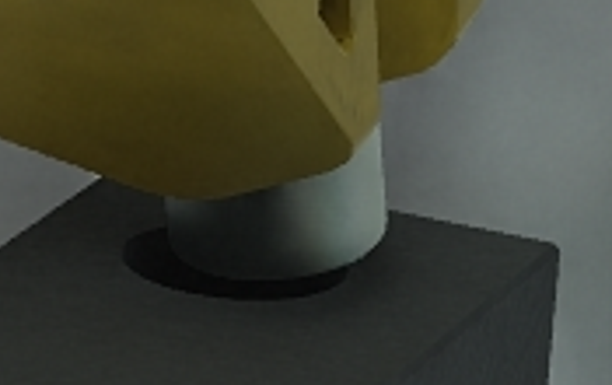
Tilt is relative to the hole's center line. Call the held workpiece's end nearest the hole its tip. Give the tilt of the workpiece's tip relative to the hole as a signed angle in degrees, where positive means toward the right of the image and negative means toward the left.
+8.9°

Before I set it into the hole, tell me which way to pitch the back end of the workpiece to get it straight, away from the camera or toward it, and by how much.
Away from the camera by 5.1°

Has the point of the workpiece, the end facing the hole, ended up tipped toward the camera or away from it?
Away from it

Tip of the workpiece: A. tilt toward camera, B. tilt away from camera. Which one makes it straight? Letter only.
A

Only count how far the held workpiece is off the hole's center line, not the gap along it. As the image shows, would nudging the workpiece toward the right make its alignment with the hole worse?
Yes

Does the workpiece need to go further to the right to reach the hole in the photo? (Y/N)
N
